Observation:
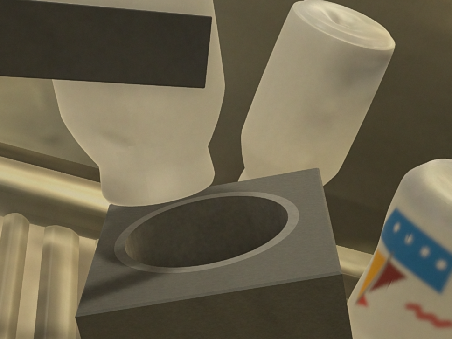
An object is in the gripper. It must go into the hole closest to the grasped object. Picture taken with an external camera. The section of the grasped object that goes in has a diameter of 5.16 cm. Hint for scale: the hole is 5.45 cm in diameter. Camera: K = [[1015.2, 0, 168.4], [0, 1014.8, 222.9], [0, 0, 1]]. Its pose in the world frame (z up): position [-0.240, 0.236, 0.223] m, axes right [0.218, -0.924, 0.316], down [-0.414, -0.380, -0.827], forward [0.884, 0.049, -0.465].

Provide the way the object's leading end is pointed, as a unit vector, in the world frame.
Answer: [-0.09, -0.51, -0.86]
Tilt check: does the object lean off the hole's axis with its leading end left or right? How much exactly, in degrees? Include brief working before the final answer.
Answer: Leading end at [159, 188]
50 mm back along its center line: [130, 35]
If it were straight, that would be at [124, 38]
The difference has a component of 5.9 px right
At about 3.25 px/mm, that's 5.9 / 3.25 = 1.8 mm
Its tail end leans asin(1.8 / 50) = 2° that way, so its leading end points left
Answer: 2° left
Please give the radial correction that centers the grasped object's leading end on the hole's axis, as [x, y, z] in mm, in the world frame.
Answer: [2.1, -10.0, 6.1]
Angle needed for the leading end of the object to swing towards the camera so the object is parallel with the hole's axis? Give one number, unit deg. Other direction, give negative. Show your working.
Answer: Leading end at [159, 188]
50 mm back along its center line: [130, 35]
If it were straight, that would be at [124, 38]
The difference has a component of 2.7 px away from the camera
At about 0.64 px/mm, that's 2.7 / 0.64 = 4.2 mm
Its tail end leans asin(4.2 / 50) = 5° that way, so its leading end points towards the camera
Answer: -5
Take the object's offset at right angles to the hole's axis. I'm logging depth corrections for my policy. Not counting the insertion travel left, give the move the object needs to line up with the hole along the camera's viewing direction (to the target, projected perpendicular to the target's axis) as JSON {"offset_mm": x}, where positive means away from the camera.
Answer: {"offset_mm": -1.4}
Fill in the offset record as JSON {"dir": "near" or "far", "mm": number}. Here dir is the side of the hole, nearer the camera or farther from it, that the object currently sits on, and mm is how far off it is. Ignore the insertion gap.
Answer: {"dir": "far", "mm": 1.4}
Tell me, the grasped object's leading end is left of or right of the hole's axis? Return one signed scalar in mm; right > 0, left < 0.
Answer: -11.8
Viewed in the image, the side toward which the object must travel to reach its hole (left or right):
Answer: Right
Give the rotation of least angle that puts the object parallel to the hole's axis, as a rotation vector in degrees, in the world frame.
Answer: [-1, -5, 3]
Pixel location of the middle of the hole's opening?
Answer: [205, 229]
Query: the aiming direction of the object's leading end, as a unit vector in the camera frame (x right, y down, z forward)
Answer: [0.18, 0.94, 0.29]
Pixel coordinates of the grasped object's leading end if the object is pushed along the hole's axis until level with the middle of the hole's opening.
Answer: [170, 235]
